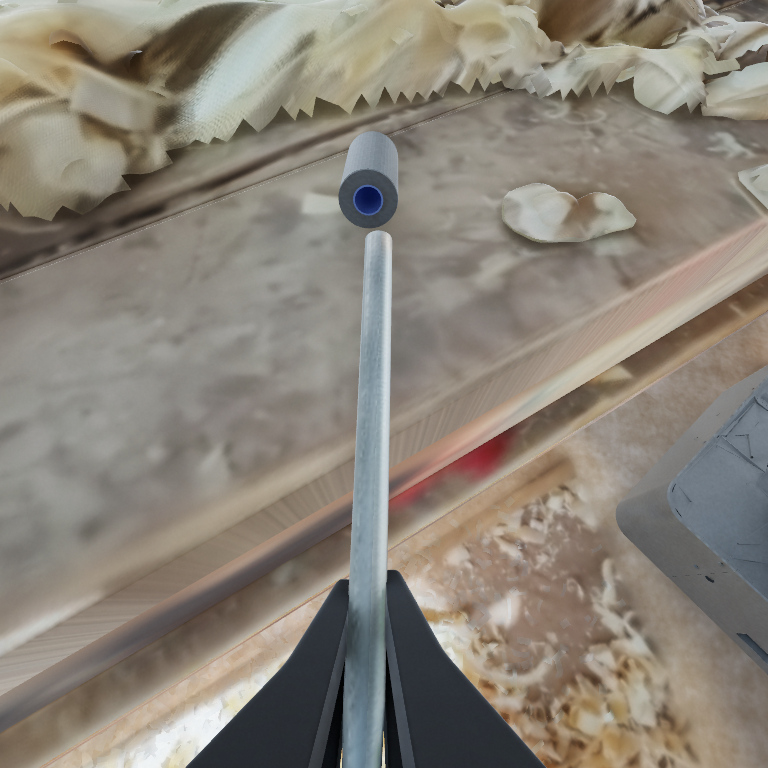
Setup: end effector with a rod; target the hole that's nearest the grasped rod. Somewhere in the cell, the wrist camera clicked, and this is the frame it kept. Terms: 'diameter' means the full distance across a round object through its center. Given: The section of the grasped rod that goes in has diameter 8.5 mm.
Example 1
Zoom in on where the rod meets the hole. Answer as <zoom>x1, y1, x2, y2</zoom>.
<zoom>300, 150, 470, 320</zoom>
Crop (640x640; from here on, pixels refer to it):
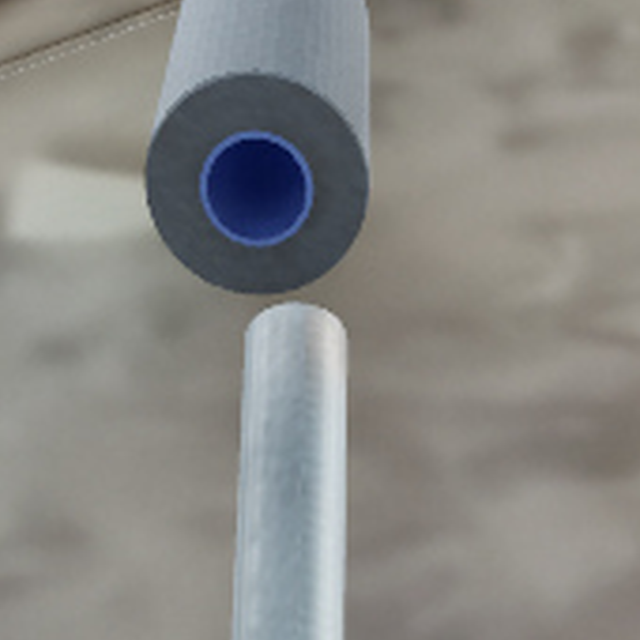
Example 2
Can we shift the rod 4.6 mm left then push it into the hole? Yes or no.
No. Swing the rod's rear end 18.7 degrees closer to the camera, pivoting on its leading end. Then make that move, and guide it straight in.
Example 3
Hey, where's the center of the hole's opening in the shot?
(256,190)
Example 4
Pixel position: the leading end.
(296,333)
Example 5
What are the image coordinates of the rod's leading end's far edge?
(292,369)
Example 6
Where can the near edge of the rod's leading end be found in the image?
(301,295)
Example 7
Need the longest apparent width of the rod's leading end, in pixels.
101 px
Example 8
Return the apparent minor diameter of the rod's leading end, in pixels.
75 px
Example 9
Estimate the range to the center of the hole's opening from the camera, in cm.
17.1 cm
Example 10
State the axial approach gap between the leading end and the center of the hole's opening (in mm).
27.9 mm
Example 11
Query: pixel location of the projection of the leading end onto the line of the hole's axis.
(240,331)
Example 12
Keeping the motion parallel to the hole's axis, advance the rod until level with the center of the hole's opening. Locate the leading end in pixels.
(305,191)
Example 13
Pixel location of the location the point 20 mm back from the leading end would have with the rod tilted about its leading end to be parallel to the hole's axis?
(288,462)
